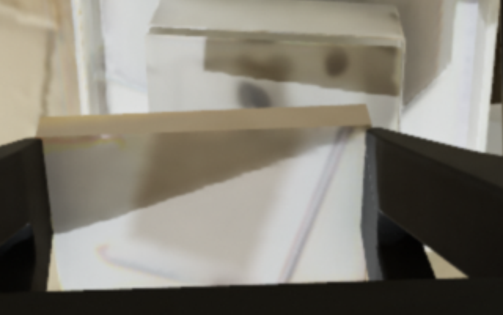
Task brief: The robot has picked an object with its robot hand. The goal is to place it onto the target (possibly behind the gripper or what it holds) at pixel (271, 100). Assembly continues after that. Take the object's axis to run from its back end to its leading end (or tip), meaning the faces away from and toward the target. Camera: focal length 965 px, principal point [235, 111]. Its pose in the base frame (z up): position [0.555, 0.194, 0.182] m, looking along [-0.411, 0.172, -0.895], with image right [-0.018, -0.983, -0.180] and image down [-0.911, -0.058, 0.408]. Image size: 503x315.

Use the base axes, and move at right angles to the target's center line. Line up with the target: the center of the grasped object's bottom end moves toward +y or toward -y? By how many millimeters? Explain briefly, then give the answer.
Move to the right ≈ 4.1 mm, along [-0.35, -0.94, 0.00]
Move further from the camera ≈ -1.8 mm, along [-0.94, 0.35, 0.00]
y: 4.1 × -0.94 + -1.8 × 0.35 = -4.5 mm
Answer: -y, 4.5 mm
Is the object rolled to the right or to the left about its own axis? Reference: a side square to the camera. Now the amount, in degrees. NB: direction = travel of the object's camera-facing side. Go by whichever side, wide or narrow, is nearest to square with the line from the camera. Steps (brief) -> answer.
Across its leading end, its midline runs from [54, 195] to [364, 178]
Square to the camera, that would run from [53, 188] to [363, 185]
So it's rolled about 3° to the left
Answer: left, 3°
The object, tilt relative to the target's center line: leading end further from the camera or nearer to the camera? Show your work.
Leading end at [209, 186]
10 mm back along its center line: [210, 229]
If it were straight, that would be at [194, 221]
The difference has a component of 3.2 px further from the camera
At about 6.0 px/mm, that's 3.2 / 6.0 = 0.5 mm
Its back end leans asin(0.5 / 10) = 3° that way, so its leading end points nearer to the camera
Answer: nearer
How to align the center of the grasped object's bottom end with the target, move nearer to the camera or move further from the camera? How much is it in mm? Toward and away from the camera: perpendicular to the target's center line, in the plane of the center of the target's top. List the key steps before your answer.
Leading end at [209, 186], target at [271, 100]
Gap along the axis ≈ 32.3 mm
Pushed straight on, it lands at [246, 100]
Its miss has a component of 9.2 px further from the camera
Scale that way ≈ 5.06 px/mm
Offset = 9.2 / 5.06 = 1.8 mm
Answer: nearer, 1.8 mm
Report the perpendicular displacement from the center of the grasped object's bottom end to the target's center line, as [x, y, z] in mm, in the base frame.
[0.3, -4.5, 0.0]
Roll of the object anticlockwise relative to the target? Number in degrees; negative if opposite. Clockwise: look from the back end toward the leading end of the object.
1
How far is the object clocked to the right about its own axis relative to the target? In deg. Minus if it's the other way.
-1
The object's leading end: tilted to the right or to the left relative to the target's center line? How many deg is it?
left, 14°
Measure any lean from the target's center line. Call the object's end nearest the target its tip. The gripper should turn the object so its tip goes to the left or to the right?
So the tip goes to the right.
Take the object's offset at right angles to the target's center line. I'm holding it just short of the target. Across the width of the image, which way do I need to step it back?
To the right.
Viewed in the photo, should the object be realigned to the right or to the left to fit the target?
Right
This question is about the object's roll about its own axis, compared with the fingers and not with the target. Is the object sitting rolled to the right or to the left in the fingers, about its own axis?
left
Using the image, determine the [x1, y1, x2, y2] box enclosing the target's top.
[141, 33, 406, 167]
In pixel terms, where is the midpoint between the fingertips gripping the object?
[205, 173]
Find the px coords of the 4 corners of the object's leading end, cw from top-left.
[40, 117], [366, 98], [362, 249], [68, 266]
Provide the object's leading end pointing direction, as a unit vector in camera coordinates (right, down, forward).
[-0.03, -0.53, 0.85]
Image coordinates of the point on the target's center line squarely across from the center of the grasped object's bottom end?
[239, 187]
